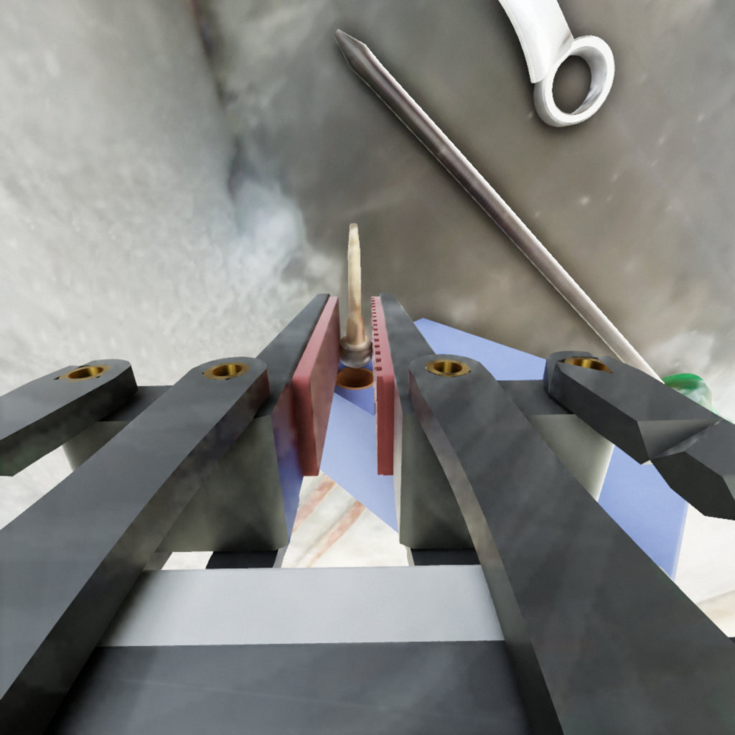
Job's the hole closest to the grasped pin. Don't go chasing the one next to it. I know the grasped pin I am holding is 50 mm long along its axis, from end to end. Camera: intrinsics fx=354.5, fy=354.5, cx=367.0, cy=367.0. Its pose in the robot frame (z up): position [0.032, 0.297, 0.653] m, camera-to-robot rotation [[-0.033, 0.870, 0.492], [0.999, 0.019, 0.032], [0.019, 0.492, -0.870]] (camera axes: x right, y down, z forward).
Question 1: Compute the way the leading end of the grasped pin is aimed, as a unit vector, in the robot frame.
[0.98, 0.03, -0.19]
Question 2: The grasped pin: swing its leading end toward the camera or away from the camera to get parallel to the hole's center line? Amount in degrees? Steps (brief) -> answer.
If it were straight, the grasped pin would be seen about 61° from end-on
It's seen about 50° from end-on
Its tail end leans 61 - 50 = 11° toward the camera, so its leading end points away from the camera
Answer: Toward, 11°
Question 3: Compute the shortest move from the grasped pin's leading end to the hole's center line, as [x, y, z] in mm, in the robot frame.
[0.0, -0.2, 4.9]
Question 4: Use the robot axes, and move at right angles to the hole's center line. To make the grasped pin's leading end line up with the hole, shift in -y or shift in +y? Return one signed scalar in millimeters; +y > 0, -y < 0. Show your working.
Move right ≈ -0.2 mm, along [0.00, 1.00, 0.00]
Move away from the camera ≈ -4.9 mm, along [0.00, 0.00, -1.00]
y: -0.2 × 1.0 + -4.9 × 0.0 = -0.2 mm
Answer: -0.2
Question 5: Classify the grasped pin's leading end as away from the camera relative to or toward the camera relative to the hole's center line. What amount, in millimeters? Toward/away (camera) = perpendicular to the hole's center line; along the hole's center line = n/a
Away, 4.9 mm
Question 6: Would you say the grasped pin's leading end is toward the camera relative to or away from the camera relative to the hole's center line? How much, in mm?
Away, 4.9 mm
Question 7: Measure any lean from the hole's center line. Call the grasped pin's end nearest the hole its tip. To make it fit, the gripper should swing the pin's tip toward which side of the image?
Left
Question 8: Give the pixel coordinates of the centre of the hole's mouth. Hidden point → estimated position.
(355, 378)
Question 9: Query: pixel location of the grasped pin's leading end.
(355, 362)
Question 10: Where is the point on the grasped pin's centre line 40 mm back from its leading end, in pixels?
(354, 257)
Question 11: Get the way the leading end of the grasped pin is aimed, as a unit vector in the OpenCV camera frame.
[-0.01, 0.76, 0.65]
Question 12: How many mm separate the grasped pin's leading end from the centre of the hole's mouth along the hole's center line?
3.9 mm
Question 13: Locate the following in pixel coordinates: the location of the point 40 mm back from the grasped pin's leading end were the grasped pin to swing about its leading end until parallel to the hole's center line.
(358, 249)
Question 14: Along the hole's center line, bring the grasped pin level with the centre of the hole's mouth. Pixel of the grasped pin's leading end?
(355, 371)
